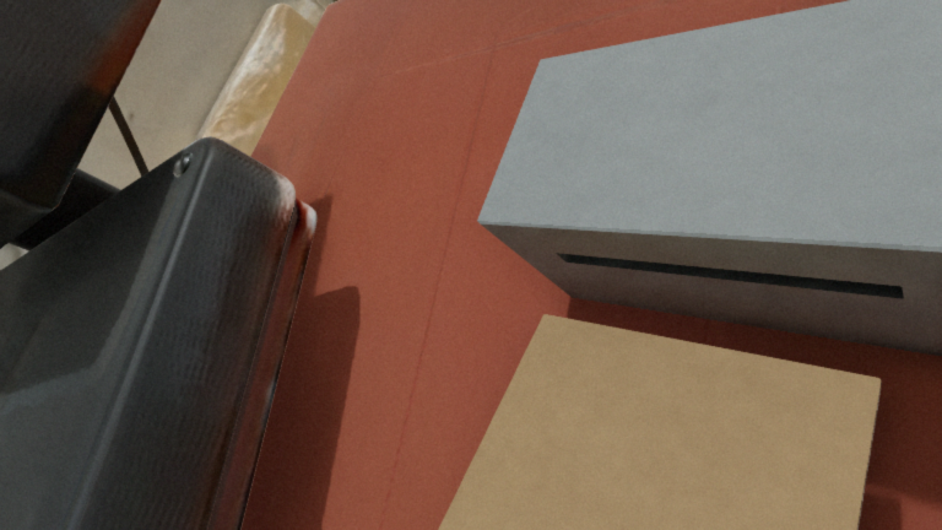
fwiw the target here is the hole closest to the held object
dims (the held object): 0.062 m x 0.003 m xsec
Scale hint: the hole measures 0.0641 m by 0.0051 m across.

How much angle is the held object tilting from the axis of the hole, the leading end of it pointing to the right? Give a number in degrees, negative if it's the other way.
3

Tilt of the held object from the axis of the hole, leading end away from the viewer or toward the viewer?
away

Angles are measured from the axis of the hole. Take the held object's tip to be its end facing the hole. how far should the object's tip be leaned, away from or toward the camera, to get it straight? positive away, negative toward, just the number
-14°

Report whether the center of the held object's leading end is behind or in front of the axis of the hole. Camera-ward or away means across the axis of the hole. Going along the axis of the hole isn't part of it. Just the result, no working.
behind

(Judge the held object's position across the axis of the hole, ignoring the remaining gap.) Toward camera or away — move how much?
2.7 mm toward the camera.

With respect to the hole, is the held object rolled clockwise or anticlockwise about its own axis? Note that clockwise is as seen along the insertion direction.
clockwise

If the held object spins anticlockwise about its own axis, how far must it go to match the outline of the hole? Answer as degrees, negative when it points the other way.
4
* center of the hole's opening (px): (697, 271)
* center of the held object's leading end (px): (683, 343)
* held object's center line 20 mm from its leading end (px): (650, 438)
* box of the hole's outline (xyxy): [555, 252, 903, 299]
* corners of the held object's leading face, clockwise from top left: (543, 313), (882, 377), (881, 387), (548, 320)
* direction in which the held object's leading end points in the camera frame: [0.46, -0.78, 0.43]
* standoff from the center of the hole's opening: 14.1 mm
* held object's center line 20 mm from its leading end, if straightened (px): (655, 446)
